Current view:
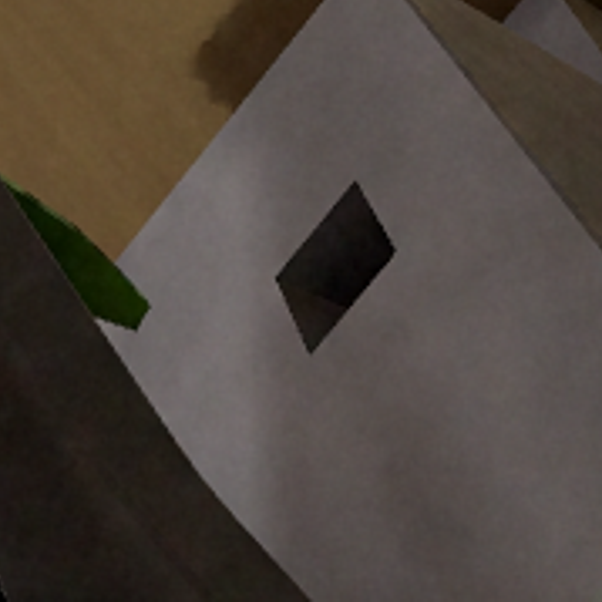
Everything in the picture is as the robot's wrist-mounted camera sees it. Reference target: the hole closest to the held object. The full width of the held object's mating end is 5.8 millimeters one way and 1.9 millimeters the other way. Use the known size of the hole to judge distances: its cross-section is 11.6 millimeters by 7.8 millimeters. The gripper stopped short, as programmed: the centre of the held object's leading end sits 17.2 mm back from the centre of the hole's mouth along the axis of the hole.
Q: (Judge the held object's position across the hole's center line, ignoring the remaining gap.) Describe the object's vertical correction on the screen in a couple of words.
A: Move it up
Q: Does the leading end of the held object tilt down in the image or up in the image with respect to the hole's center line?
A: Down
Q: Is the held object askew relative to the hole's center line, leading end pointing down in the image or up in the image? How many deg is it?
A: Down, 9°
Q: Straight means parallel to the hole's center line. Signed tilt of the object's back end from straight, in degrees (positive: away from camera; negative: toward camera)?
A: +14°
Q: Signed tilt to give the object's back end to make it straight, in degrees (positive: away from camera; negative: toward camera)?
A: -14°
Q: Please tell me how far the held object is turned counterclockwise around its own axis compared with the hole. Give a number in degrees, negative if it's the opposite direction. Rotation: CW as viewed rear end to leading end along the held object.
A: +21
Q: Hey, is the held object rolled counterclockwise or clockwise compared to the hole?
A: Counterclockwise
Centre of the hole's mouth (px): (333, 265)
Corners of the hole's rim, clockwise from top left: (355, 179), (397, 251), (309, 356), (274, 277)
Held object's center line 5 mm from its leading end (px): (86, 279)
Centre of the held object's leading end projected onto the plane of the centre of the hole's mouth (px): (302, 376)
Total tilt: 16°
